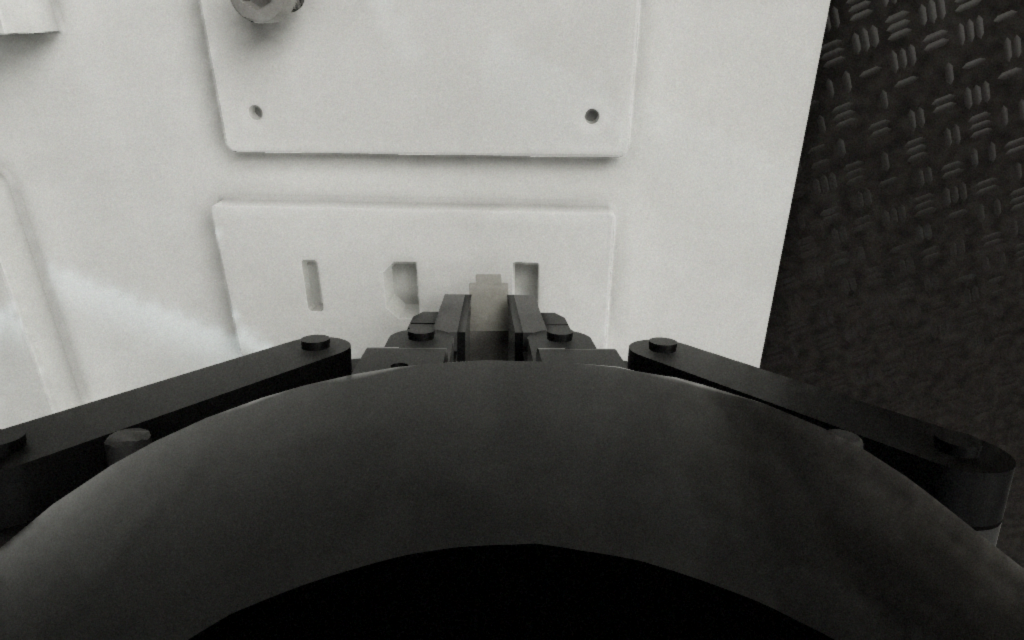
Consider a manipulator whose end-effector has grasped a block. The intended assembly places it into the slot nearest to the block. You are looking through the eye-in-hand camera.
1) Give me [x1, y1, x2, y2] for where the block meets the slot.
[380, 210, 540, 370]
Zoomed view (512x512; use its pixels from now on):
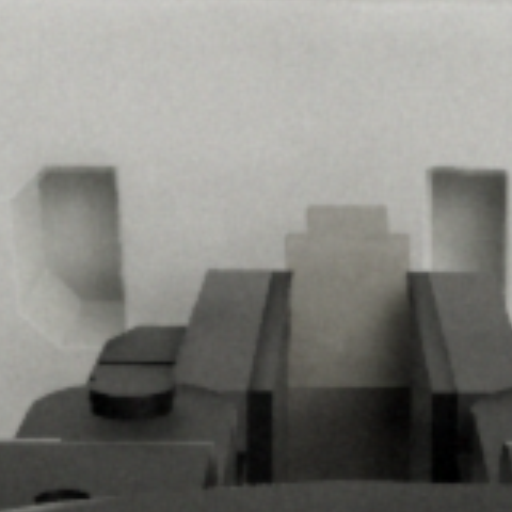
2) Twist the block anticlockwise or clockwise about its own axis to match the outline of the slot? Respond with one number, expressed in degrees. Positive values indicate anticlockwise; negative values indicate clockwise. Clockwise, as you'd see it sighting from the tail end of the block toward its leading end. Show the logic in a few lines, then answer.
Across its leading end, its midline runs from (307, 305) to (386, 305)
Matched to the slot, that would run from (307, 306) to (386, 305)
So it's rolled about 1° clockwise
Final answer: 1
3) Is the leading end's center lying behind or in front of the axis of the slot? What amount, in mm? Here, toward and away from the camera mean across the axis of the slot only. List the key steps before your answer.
Leading end at (347, 305), slot at (465, 267)
Gap along the axis ≈ 15.6 mm
Pushed straight in, it lands at (362, 236)
Its miss has a component of 14.6 px toward the viewer
Scale that way ≈ 9.9 px/mm
Offset = 14.6 / 9.9 = 1.5 mm
Final answer: in front, 1.5 mm
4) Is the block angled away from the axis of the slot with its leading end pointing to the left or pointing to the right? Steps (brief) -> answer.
Leading end at (347, 305)
20 mm back along its center line: (349, 411)
If it were straight, that would be at (323, 413)
The difference has a component of 25.1 px to the right
At about 12.95 px/mm, that's 25.1 / 12.95 = 1.9 mm
Its tail end leans asin(1.9 / 20) = 5° that way, so its leading end points to the left
Final answer: left
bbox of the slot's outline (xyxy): [424, 167, 507, 362]
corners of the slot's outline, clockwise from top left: (424, 167), (507, 169), (503, 362), (424, 360)
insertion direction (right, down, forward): [0.06, -0.43, 0.90]
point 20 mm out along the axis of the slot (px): (455, 361)
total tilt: 6°
